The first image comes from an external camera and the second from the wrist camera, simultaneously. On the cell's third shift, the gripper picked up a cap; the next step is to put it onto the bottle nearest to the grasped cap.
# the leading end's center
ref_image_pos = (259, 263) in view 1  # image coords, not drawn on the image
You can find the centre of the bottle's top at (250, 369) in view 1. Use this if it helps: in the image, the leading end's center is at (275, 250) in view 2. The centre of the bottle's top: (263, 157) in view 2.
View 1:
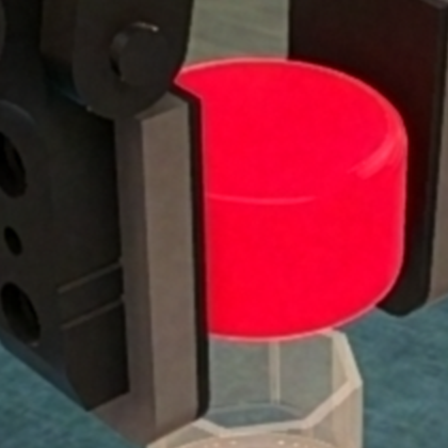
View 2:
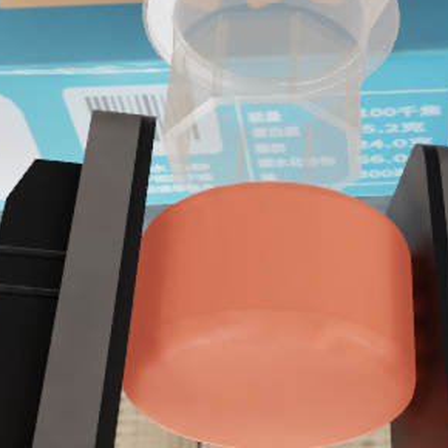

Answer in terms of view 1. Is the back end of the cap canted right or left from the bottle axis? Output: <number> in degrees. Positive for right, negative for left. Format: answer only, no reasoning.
1
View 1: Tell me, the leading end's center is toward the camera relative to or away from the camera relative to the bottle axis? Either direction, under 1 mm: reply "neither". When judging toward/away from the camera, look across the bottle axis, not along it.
away
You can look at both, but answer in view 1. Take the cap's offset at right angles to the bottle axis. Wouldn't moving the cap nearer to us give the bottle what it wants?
Yes
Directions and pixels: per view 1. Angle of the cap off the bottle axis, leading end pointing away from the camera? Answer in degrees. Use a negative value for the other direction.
1
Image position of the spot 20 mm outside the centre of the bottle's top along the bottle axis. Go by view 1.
(245, 207)
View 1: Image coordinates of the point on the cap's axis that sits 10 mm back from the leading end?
(258, 180)
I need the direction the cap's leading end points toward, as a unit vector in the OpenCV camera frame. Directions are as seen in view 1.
[-0.02, 0.81, 0.59]
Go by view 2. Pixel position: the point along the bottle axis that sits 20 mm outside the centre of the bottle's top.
(254, 314)
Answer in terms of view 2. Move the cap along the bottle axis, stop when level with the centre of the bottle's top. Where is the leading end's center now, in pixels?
(279, 158)
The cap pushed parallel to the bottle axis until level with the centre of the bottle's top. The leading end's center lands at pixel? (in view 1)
(261, 361)
